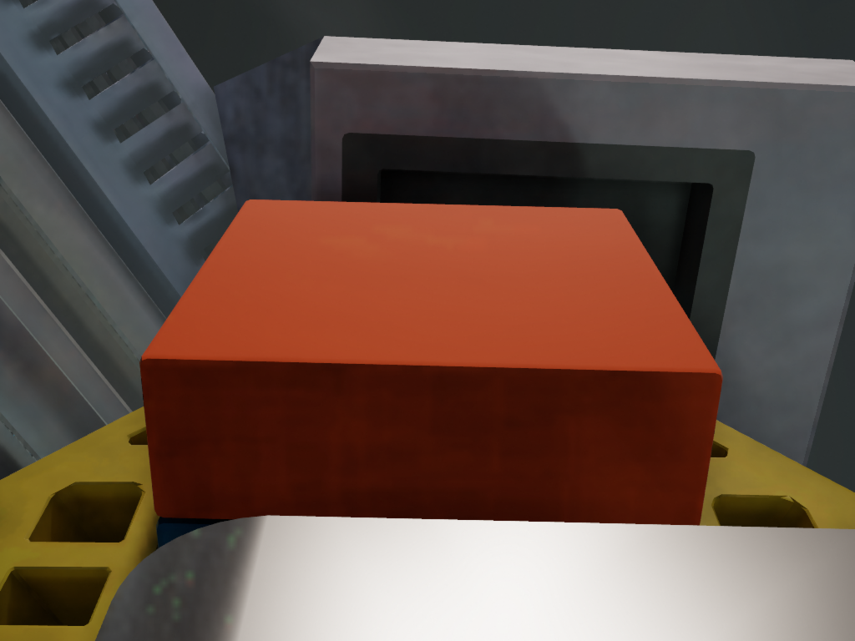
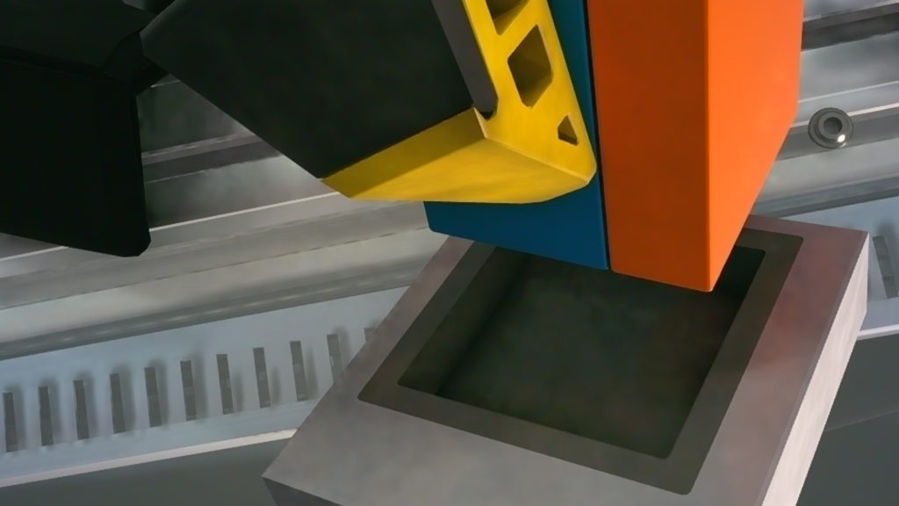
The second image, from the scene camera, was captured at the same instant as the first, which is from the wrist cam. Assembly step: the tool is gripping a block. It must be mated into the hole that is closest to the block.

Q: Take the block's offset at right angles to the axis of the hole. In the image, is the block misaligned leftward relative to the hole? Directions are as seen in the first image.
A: Yes

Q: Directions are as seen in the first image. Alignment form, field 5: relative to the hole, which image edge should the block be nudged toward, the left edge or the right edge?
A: Right edge

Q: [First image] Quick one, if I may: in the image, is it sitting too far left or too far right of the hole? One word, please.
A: left

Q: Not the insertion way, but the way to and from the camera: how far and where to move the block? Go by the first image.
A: 5.4 mm farther from the camera

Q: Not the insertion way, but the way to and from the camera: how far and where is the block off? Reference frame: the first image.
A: 5.4 mm too close to the camera

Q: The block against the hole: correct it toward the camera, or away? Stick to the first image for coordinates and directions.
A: away

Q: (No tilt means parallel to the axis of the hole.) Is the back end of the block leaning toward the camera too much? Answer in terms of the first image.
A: Yes

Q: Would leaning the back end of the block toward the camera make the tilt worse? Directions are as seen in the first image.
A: Yes

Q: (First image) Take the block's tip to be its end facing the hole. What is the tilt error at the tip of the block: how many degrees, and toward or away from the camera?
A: 4° away from the camera
